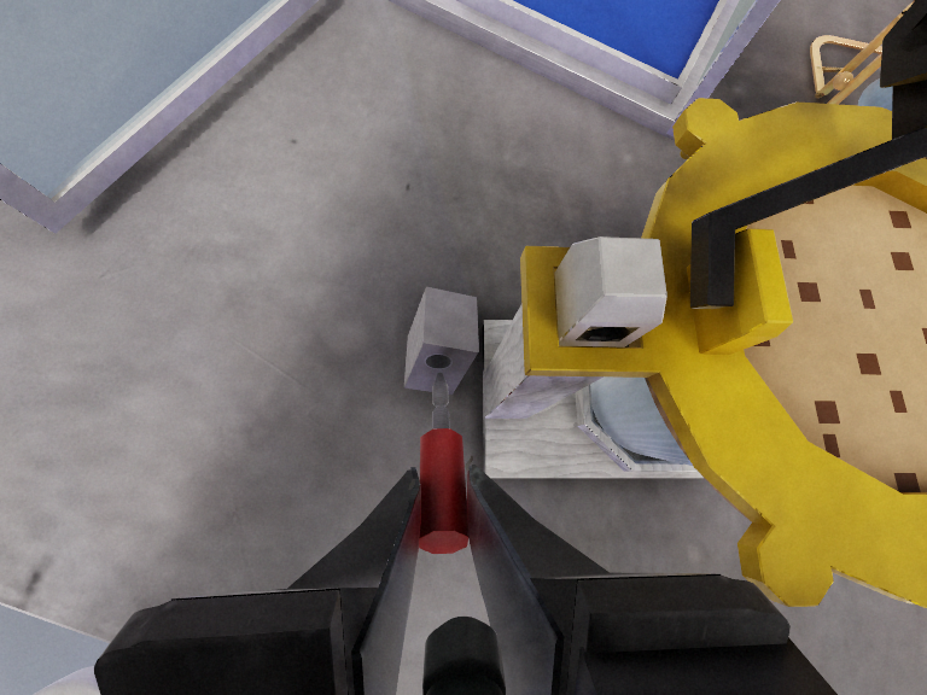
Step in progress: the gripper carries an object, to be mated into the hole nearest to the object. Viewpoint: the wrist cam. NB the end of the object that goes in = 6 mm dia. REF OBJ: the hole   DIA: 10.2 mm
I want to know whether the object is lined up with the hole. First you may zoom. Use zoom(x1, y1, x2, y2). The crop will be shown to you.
zoom(400, 330, 530, 460)
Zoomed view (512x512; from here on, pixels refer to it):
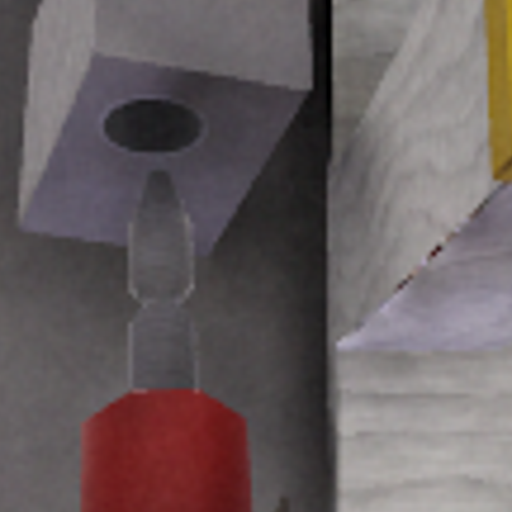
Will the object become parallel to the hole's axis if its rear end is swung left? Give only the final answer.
yes
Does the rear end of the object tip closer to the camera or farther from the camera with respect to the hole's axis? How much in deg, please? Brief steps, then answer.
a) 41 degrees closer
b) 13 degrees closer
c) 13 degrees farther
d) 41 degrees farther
If it were straight, the object would be seen about 58° from end-on
It's seen about 45° from end-on
Its rear end leans 58 - 45 = 13° closer to the camera, so its leading end points farther from the camera
So: b
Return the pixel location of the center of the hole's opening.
(152, 127)
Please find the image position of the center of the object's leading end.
(158, 177)
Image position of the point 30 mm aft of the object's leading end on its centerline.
(164, 418)
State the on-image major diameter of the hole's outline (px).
99 px
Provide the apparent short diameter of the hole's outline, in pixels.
54 px
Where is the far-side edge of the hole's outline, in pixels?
(152, 153)
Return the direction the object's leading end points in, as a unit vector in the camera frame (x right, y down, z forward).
[-0.06, -0.66, 0.75]
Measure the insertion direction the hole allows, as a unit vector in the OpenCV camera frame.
[-0.01, -0.81, 0.58]
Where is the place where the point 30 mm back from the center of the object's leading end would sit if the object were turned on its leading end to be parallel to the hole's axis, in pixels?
(152, 459)
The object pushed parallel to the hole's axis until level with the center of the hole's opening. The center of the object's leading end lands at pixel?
(159, 126)
